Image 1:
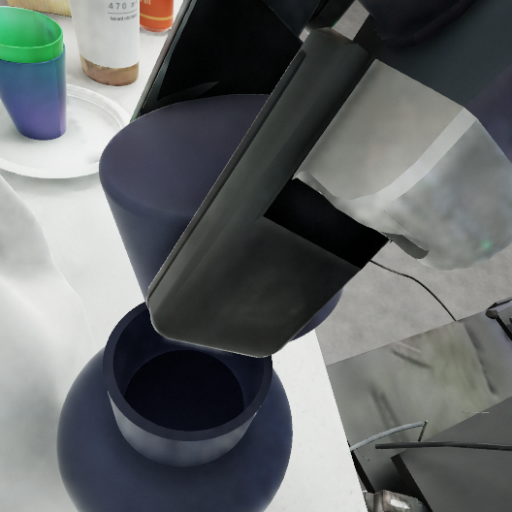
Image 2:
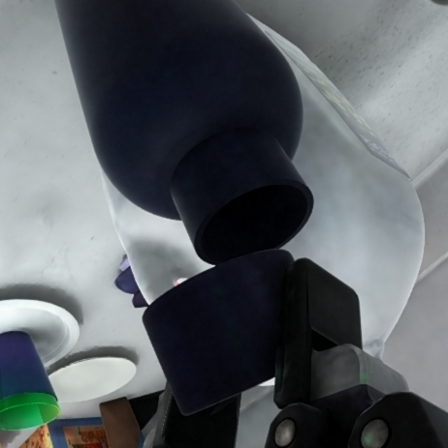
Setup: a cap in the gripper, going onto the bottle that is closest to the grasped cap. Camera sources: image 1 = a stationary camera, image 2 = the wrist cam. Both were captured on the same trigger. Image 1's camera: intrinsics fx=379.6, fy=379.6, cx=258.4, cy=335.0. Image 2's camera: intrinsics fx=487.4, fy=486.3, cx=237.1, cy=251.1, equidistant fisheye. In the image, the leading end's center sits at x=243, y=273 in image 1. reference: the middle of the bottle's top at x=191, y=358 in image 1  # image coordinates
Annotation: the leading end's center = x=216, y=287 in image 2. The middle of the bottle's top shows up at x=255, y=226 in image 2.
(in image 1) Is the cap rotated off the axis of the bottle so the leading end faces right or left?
right
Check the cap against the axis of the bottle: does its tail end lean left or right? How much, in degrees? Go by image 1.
14.4° left
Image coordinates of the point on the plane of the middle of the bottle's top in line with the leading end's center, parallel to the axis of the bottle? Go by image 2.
x=199, y=248
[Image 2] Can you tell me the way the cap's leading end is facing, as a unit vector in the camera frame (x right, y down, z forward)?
[-0.41, -0.87, 0.27]
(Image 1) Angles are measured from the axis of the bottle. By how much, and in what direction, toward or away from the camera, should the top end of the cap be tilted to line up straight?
5.0° toward the camera
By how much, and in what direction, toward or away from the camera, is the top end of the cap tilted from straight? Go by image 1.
5.0° away from the camera
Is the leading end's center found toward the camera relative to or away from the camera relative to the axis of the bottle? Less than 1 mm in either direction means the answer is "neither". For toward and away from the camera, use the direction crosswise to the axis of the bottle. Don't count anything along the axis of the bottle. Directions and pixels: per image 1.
away
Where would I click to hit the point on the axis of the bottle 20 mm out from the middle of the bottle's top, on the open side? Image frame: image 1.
x=199, y=304
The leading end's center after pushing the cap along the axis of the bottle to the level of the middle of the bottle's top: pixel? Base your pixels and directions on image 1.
x=233, y=309
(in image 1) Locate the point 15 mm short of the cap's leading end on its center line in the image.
x=239, y=212
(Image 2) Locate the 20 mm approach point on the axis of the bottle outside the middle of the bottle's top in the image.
x=286, y=283
